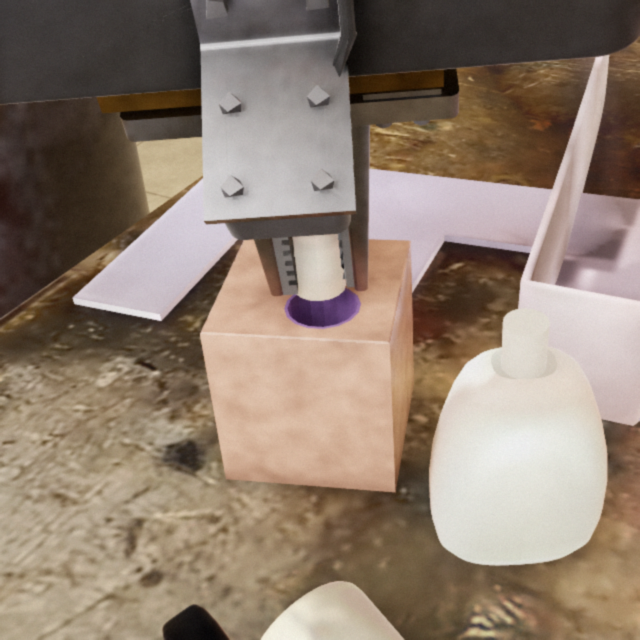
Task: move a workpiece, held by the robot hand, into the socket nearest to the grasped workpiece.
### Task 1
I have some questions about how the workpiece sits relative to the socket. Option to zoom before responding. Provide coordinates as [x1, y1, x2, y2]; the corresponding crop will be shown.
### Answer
[230, 210, 370, 350]
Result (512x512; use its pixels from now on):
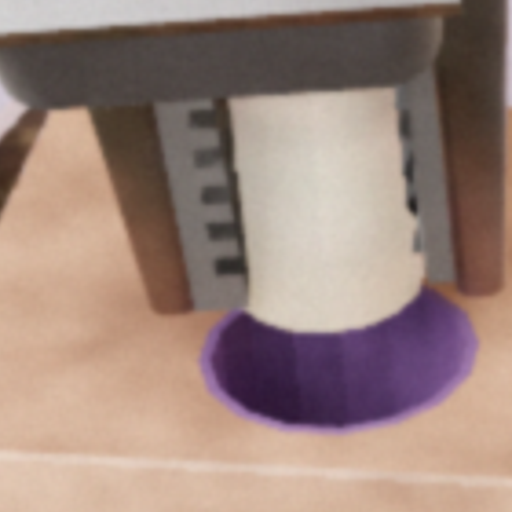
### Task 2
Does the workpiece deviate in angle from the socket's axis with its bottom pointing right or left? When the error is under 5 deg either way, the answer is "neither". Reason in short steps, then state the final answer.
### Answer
Bottom at (328, 280)
10 mm back along its center line: (318, 166)
If it were straight, that would be at (318, 167)
The difference has a component of 0.3 px left
At about 13.63 px/mm, that's 0.3 / 13.63 = 0.0 mm
Its top leans asin(0.0 / 10) = 0° that way
Answer: neither
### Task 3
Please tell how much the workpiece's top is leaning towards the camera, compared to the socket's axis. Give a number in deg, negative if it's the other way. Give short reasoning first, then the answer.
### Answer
Bottom at (328, 280)
10 mm back along its center line: (318, 166)
If it were straight, that would be at (318, 167)
The difference has a component of 0.8 px farther from the camera
At about 7.23 px/mm, that's 0.8 / 7.23 = 0.1 mm
Its top leans asin(0.1 / 10) = 1° that way, so its bottom points closer to the camera
Answer: -1
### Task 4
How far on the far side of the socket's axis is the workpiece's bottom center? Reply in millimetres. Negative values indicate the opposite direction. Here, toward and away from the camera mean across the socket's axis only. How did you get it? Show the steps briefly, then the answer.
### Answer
Bottom at (328, 280), socket at (338, 351)
Gap along the axis ≈ 5.2 mm
Pushed straight in, it lands at (333, 337)
Its miss has a component of 14.5 px farther from the camera
Scale that way ≈ 7.55 px/mm
Offset = 14.5 / 7.55 = 1.9 mm
Answer: 1.9
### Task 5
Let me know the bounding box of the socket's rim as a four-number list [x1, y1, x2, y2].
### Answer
[213, 280, 464, 426]
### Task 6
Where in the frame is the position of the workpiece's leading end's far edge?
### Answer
(323, 229)
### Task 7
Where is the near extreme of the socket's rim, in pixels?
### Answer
(345, 427)
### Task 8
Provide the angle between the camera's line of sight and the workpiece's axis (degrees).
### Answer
57
